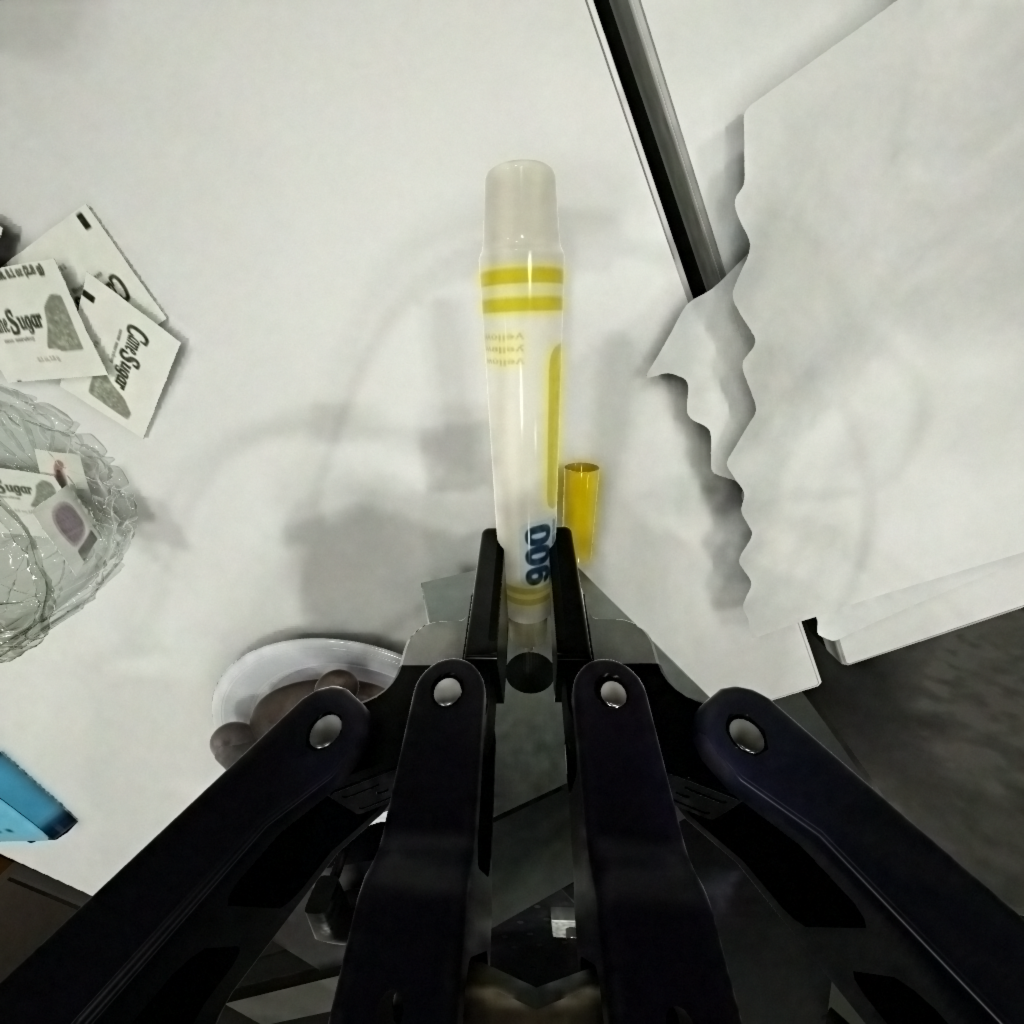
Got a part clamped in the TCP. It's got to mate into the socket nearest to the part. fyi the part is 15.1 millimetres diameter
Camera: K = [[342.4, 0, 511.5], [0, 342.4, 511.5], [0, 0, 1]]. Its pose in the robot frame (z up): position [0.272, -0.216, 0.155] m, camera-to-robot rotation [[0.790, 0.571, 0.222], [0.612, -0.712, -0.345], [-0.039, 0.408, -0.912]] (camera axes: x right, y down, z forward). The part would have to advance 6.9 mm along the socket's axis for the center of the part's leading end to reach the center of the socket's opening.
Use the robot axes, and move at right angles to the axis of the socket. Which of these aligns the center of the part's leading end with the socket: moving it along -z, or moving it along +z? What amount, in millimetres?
+z, 2.2 mm

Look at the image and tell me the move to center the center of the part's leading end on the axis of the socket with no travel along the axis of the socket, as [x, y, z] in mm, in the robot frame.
[0.3, 0.3, 2.2]

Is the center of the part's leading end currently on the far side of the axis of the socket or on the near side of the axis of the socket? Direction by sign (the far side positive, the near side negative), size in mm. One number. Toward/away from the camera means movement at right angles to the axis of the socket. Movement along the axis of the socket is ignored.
2.2

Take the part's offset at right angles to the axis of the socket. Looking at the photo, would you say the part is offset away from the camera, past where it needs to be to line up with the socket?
Yes

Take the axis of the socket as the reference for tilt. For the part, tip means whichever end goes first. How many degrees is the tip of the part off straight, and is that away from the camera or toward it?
5°, away from the camera

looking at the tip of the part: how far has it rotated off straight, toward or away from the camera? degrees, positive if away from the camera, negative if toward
+5°

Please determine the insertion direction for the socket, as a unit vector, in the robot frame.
[0.64, -0.77, 0.00]
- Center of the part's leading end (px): (528, 649)
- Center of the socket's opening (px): (530, 671)
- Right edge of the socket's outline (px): (555, 671)
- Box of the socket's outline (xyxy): [505, 652, 555, 693]
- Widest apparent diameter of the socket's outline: 50 px
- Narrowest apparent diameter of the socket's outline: 41 px
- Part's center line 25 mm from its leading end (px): (527, 589)
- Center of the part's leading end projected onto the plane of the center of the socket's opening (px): (528, 665)
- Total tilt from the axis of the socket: 5°
